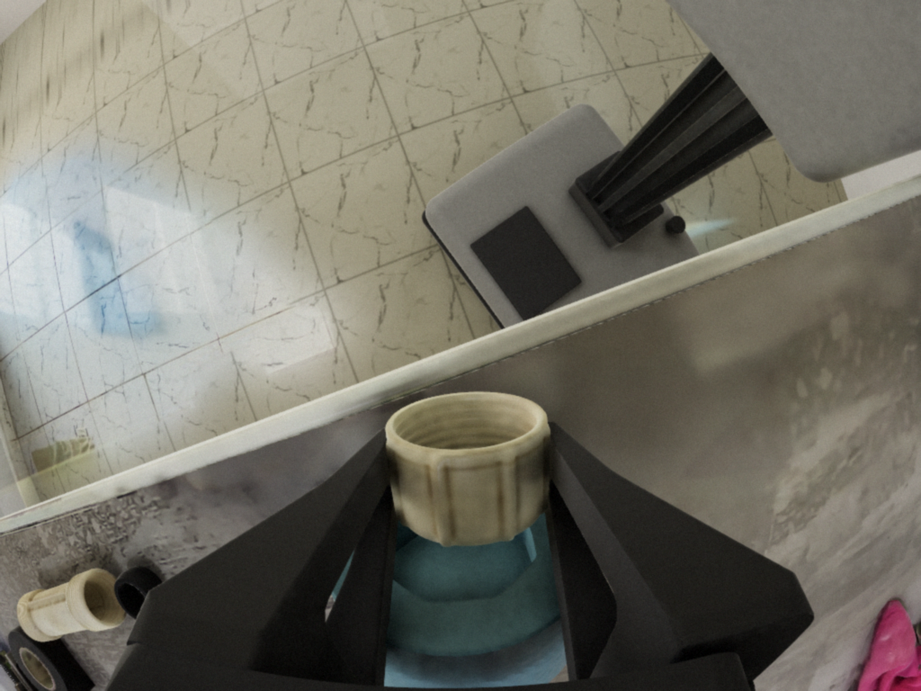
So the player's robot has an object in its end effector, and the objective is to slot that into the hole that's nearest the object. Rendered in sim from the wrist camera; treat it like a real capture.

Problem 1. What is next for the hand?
Tilt the object's back end 7 degrees to the near side, pivoting on its leading end. Move the object 5 mm left. Then push it straight in.
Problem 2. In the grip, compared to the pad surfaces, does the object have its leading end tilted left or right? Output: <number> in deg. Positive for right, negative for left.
1
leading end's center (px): [472, 507]
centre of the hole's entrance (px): [457, 543]
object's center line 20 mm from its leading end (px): [467, 436]
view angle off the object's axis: 57 degrees
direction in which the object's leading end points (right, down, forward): [0.07, 0.97, 0.22]
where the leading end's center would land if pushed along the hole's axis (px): [474, 544]
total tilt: 7 degrees
